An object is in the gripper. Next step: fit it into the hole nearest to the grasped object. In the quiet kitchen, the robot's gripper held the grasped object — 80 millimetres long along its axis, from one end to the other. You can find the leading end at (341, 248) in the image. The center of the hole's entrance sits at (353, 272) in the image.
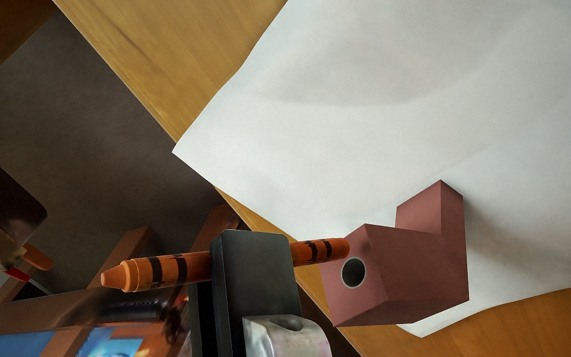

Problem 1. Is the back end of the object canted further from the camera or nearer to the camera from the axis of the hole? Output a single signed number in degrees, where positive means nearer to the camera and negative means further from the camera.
4
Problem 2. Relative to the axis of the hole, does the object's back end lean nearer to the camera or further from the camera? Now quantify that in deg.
nearer, 4°
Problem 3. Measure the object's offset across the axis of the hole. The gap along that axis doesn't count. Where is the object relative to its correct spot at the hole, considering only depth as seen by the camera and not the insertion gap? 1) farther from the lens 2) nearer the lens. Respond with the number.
2
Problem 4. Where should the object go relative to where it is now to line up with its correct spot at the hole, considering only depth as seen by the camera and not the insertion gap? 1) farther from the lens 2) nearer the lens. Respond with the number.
1
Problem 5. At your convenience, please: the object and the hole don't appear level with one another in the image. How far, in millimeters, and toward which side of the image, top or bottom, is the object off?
Toward the top, 8.4 mm
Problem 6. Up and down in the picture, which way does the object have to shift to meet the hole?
Down
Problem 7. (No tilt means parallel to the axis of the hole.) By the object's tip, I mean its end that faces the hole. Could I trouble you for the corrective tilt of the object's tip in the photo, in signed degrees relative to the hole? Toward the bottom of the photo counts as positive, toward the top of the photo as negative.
+9°
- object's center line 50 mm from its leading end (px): (217, 265)
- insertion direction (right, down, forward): [0.82, 0.16, 0.55]
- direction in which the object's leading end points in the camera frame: [0.78, 0.01, 0.62]
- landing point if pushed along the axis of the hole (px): (363, 250)
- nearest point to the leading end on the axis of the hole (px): (331, 271)
